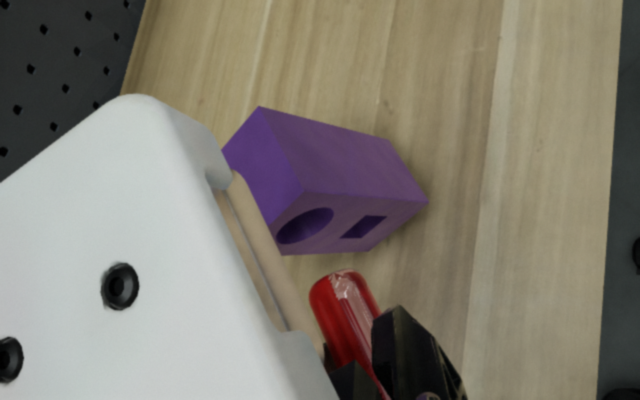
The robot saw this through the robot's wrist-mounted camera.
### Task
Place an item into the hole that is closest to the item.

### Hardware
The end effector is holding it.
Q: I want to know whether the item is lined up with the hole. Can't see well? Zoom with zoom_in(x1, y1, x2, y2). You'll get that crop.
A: zoom_in(180, 160, 420, 400)
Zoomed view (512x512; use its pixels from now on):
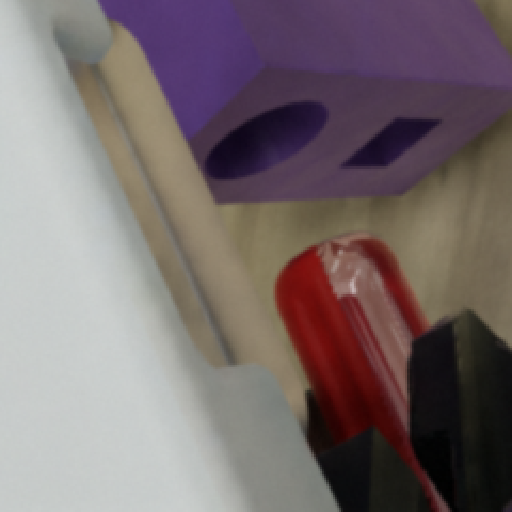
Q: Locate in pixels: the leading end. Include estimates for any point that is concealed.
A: (323, 252)
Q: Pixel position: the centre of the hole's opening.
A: (267, 141)
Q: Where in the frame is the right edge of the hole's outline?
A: (327, 110)
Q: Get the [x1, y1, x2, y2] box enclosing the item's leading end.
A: [273, 224, 373, 279]
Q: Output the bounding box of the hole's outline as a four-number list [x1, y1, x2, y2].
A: [204, 101, 328, 179]
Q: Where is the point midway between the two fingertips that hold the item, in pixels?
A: (383, 368)
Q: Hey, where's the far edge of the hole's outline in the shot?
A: (278, 163)
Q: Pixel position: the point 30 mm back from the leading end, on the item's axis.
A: (400, 418)
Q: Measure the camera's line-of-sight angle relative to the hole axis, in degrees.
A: 68°
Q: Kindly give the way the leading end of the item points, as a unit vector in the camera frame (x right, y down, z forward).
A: [-0.39, -0.81, 0.43]
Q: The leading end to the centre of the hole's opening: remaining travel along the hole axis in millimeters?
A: 22.8 mm
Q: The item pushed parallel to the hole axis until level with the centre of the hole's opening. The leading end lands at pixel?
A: (266, 142)
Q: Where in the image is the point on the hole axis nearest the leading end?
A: (324, 251)
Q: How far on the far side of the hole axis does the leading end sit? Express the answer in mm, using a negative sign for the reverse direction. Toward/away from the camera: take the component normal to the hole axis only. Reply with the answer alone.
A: 0.0
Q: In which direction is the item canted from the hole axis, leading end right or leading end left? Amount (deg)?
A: Right, 3°
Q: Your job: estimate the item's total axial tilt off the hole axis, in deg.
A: 3°
